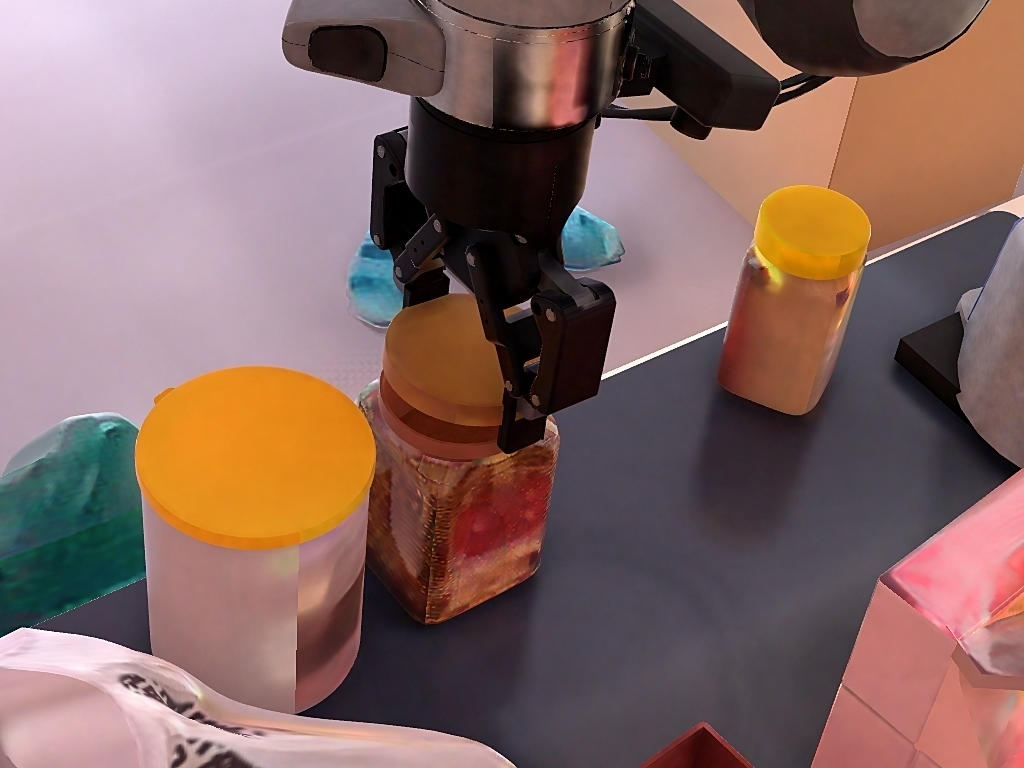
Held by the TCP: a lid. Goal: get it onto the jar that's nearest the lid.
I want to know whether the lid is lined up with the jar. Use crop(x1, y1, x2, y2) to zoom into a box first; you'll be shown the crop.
crop(250, 220, 610, 580)
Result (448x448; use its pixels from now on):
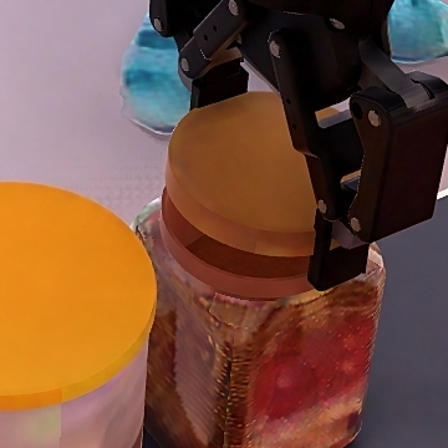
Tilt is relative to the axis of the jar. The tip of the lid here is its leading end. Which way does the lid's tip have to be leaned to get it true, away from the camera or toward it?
Away
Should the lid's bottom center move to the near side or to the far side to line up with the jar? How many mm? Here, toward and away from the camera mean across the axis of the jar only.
3.7 mm to the far side
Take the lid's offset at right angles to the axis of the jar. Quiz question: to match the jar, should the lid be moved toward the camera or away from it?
Away from it
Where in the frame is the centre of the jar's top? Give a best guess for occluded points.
[261, 208]
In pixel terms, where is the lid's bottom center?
[273, 182]
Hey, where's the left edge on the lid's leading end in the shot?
[164, 167]
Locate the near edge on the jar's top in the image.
[253, 280]
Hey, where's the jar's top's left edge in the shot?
[161, 197]
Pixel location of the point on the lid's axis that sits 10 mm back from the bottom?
[277, 161]
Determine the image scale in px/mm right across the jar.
2.7
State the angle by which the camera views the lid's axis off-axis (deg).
50
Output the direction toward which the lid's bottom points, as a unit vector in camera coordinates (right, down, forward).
[-0.14, 0.75, 0.65]
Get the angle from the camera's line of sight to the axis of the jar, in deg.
46
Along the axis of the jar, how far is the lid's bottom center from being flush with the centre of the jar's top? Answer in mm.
17.3 mm
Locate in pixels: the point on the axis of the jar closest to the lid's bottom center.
[265, 174]
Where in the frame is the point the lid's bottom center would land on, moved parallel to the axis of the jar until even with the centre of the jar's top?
[269, 216]
